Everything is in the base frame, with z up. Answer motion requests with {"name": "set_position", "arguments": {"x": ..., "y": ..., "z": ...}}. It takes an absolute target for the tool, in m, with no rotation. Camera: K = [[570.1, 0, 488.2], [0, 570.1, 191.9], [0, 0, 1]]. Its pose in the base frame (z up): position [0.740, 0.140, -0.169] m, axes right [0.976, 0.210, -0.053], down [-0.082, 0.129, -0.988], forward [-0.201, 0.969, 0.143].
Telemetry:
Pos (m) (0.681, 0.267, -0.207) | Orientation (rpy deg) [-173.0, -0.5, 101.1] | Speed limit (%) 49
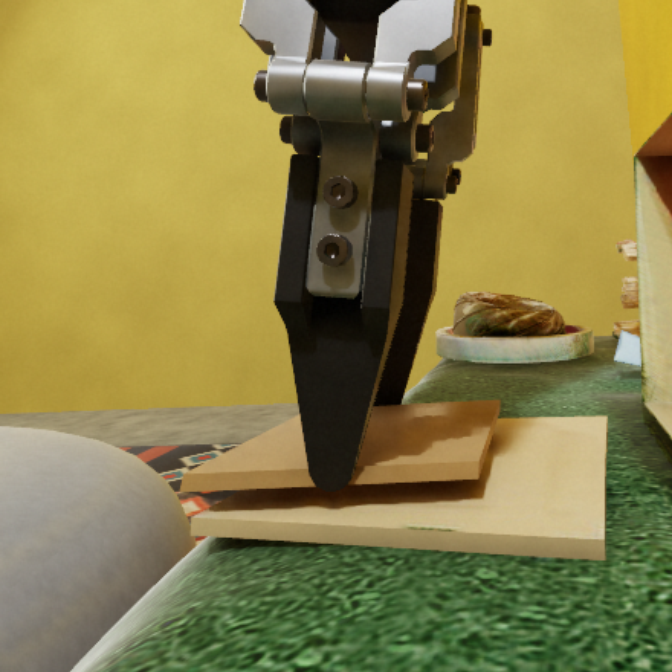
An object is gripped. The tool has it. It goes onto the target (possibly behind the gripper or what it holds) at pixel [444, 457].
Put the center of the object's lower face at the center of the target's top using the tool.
{"name": "set_position", "arguments": {"x": 0.696, "y": 0.273, "z": -0.211}}
